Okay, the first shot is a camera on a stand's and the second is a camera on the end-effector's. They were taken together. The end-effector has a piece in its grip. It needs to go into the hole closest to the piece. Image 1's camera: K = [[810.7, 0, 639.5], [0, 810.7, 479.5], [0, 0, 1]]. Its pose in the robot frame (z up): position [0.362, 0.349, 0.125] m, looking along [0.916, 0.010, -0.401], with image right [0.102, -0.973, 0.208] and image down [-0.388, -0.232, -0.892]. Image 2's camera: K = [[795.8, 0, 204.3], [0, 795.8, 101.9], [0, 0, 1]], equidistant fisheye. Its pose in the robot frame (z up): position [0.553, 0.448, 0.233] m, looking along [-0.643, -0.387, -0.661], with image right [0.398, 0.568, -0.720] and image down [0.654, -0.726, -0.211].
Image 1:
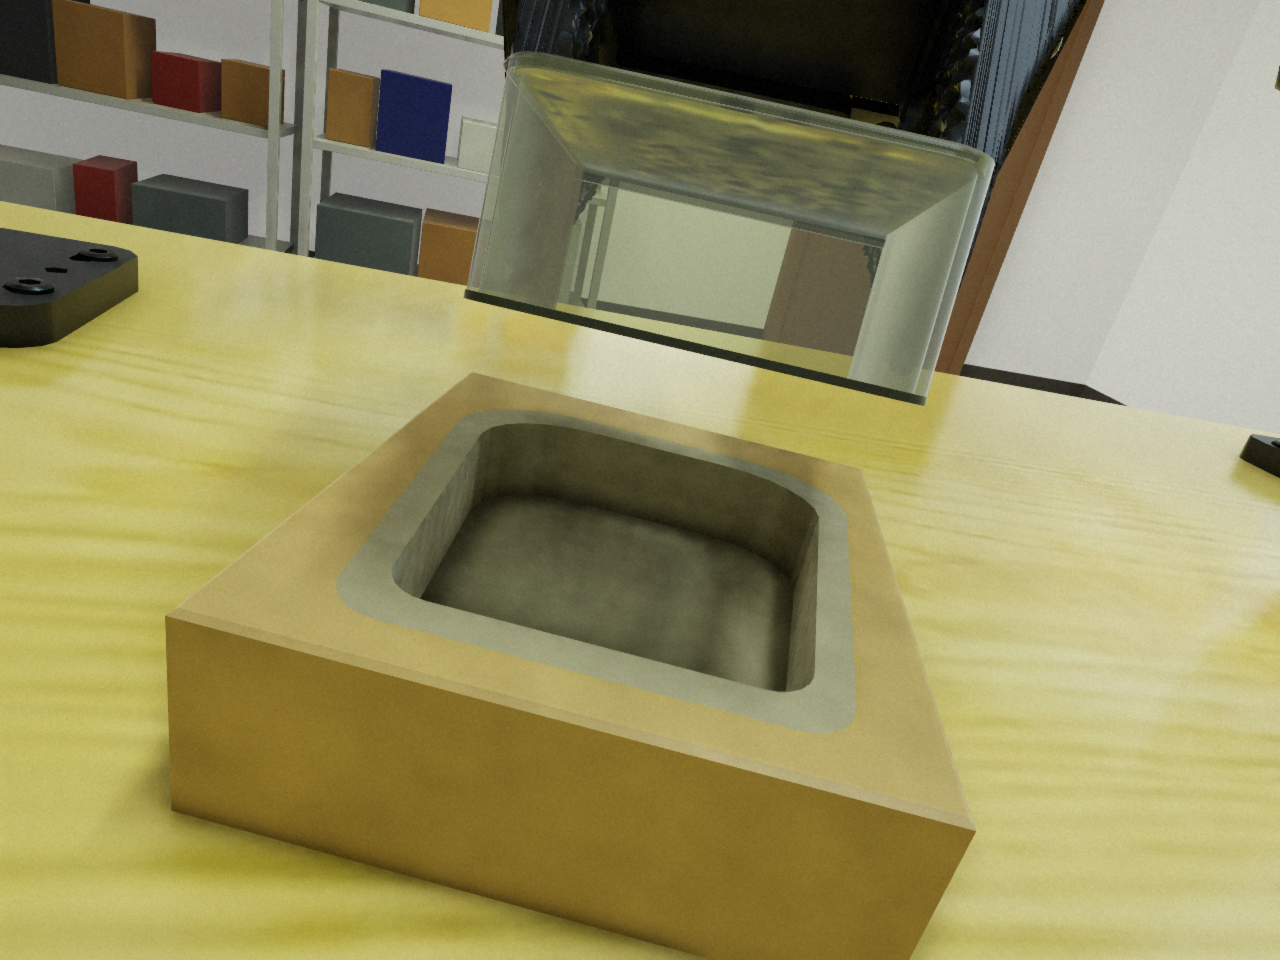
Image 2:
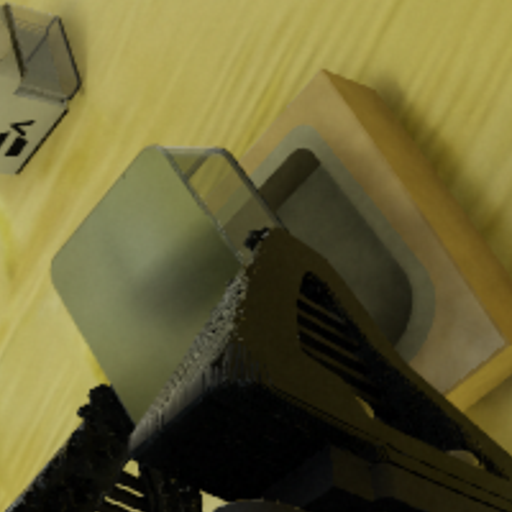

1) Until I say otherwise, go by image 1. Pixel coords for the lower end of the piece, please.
(696, 350)

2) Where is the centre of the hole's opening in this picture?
(633, 523)

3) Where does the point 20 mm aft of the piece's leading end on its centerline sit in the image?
(733, 195)

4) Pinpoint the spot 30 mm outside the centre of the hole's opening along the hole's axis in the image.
(681, 315)

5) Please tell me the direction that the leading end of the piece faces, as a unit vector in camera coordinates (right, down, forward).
[-0.22, 0.96, 0.18]

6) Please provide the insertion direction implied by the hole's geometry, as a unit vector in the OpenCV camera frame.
[-0.21, 0.89, 0.40]

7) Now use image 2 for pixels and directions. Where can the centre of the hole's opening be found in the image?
(296, 286)

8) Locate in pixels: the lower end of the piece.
(225, 299)

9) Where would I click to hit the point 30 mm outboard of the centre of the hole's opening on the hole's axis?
(213, 280)

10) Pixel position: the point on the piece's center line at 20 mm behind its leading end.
(171, 311)

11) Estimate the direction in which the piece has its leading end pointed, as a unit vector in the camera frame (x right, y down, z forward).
[0.61, 0.06, 0.79]

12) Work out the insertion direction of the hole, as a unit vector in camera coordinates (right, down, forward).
[0.72, 0.21, 0.66]

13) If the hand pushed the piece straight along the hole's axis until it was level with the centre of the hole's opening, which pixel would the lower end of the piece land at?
(295, 302)

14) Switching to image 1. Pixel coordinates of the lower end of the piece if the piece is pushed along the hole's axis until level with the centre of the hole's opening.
(654, 518)

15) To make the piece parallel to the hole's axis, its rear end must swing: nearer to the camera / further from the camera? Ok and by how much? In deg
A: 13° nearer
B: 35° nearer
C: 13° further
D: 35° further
A

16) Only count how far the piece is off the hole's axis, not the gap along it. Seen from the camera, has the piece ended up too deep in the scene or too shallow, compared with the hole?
Too deep

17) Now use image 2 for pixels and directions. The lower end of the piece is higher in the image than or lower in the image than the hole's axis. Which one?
Lower

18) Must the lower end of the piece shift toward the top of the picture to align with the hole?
Yes

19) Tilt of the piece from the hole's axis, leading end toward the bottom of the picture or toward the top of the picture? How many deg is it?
Up, 10°

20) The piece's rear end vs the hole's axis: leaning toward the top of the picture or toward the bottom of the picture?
Down
